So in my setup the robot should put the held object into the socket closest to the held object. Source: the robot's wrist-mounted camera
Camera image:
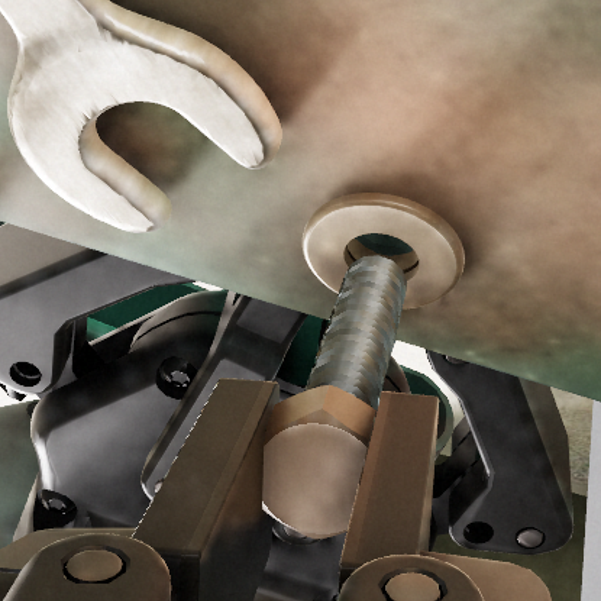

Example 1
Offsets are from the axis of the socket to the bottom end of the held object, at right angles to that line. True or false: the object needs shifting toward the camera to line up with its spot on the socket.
False
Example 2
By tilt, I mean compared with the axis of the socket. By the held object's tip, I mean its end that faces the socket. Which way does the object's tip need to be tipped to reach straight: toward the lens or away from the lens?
Toward the lens, by 22°.
